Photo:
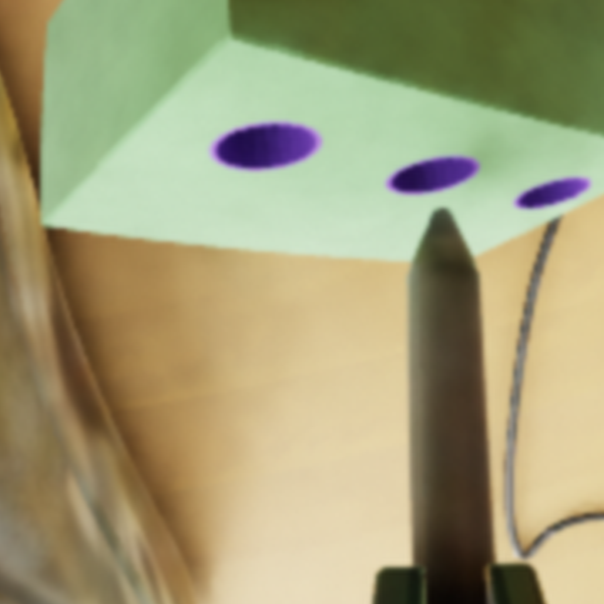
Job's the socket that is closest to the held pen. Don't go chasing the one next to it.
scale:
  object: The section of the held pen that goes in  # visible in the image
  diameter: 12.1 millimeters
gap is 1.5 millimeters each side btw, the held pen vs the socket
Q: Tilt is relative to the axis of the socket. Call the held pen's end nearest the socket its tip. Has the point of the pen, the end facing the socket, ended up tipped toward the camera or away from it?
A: Away from it
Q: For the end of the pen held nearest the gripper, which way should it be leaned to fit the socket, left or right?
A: right
